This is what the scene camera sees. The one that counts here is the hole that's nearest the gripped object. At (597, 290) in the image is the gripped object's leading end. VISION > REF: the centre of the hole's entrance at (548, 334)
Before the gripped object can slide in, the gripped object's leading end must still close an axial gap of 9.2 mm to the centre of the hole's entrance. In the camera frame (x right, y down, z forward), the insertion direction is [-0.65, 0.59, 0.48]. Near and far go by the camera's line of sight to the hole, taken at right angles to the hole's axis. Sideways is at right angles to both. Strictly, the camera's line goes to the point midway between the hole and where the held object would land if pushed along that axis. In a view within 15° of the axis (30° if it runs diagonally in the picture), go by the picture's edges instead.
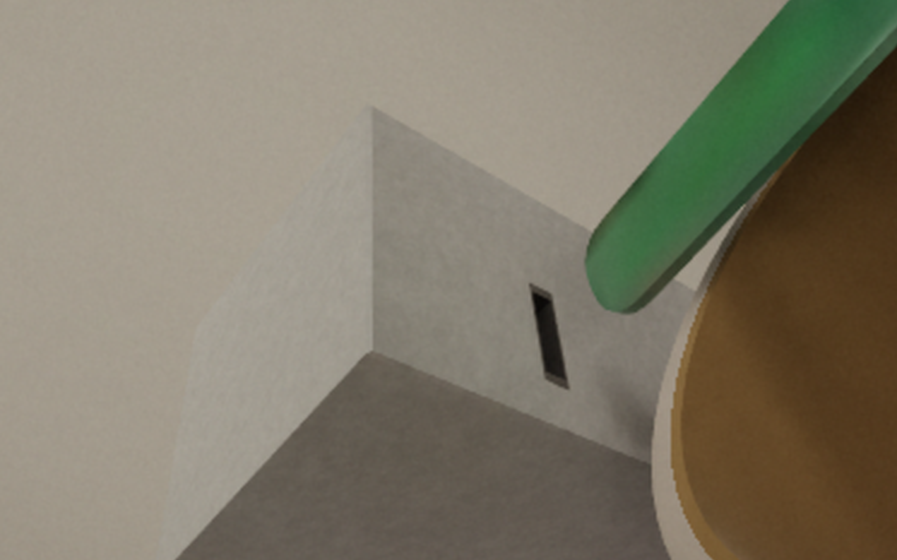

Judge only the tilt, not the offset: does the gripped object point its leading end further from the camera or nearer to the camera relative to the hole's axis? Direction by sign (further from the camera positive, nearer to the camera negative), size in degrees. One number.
4.5
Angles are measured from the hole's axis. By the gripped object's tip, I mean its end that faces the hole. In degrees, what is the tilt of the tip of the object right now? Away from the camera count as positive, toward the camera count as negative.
+4.5°
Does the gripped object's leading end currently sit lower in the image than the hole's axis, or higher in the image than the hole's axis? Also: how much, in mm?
0.2 mm lower
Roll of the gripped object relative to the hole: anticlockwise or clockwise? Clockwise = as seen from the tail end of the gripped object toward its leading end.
anticlockwise
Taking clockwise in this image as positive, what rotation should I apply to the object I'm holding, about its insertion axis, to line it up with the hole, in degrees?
+12.9°
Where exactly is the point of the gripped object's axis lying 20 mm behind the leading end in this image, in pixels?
(699, 177)
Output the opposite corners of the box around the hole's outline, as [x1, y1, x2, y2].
[532, 290, 565, 380]
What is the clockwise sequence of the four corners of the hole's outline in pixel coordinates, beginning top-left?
(532, 290), (551, 300), (565, 380), (545, 371)
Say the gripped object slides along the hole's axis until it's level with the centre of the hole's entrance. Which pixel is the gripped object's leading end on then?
(551, 334)
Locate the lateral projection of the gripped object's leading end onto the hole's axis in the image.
(595, 290)
